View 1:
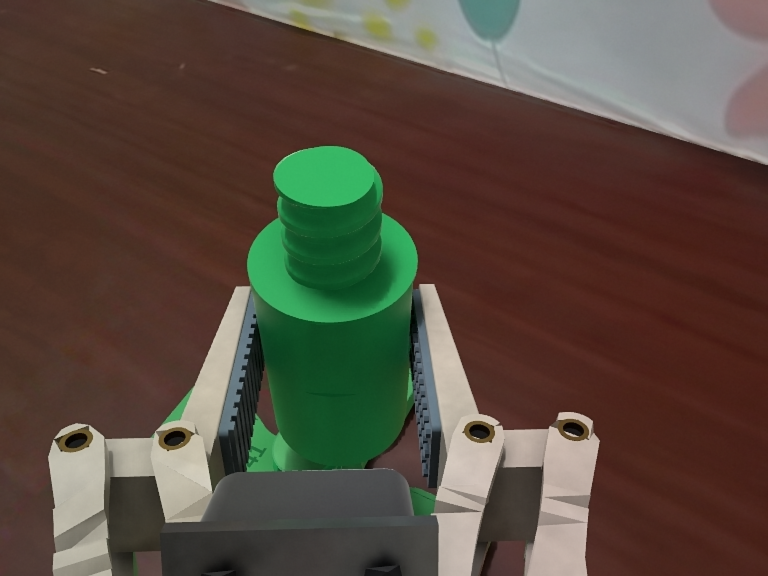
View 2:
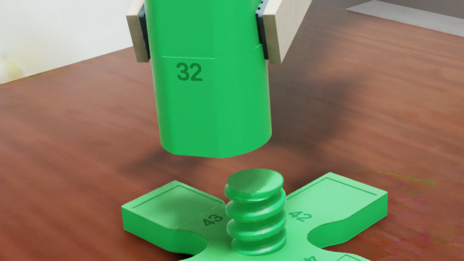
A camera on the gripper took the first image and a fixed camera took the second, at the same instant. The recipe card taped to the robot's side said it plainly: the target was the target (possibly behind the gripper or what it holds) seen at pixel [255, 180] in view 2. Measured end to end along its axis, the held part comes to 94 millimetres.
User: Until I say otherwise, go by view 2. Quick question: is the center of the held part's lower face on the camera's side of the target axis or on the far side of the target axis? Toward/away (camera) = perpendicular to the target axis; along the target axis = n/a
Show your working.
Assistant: View 2: leading end at (216, 135), target at (255, 180)
View 1: leading end at (340, 406), target at (303, 446)
Let g be the gap along the axis, d the offset away from view 2's camera, and s the offset to the right in view 2
s ≈ -13.9 mm
In view 2 it looks 17.5 mm out along the axis: 0.89 g + 0.45 d + 0.01 s = 17.5
In view 1 it looks 9.7 mm out along the axis: 0.51 g - 0.86 d - 0.07 s = 9.7
Solving: g = 19.2 mm, d = 1.2 mm
Answer: Far side
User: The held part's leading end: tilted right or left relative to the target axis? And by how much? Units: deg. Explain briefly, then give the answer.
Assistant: Leading end at (216, 135)
50 mm back along its center line: (204, 6)
If it were straight, that would be at (207, 6)
The difference has a component of 3.6 px left
At about 2.82 px/mm, that's 3.6 / 2.82 = 1.3 mm
Its top leans asin(1.3 / 50) = 1° that way, so its leading end points right
Answer: Right, 1°
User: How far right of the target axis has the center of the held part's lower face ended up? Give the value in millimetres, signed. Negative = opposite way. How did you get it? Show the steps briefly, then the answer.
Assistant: Leading end at (216, 135), target at (255, 180)
Gap along the axis ≈ 19.2 mm
Pushed straight on, it lands at (219, 181)
Its miss has a component of 36.3 px left
Scale that way ≈ 2.6 px/mm
Offset = 36.3 / 2.6 = 14.0 mm
Answer: -14.0
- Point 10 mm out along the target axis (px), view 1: (300, 431)
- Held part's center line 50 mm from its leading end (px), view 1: (335, 303)
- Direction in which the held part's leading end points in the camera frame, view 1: [-0.02, 0.68, 0.73]
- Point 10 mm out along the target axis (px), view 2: (254, 156)
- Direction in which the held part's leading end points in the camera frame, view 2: [0.08, 0.92, 0.38]
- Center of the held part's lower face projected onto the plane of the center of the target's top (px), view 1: (344, 437)
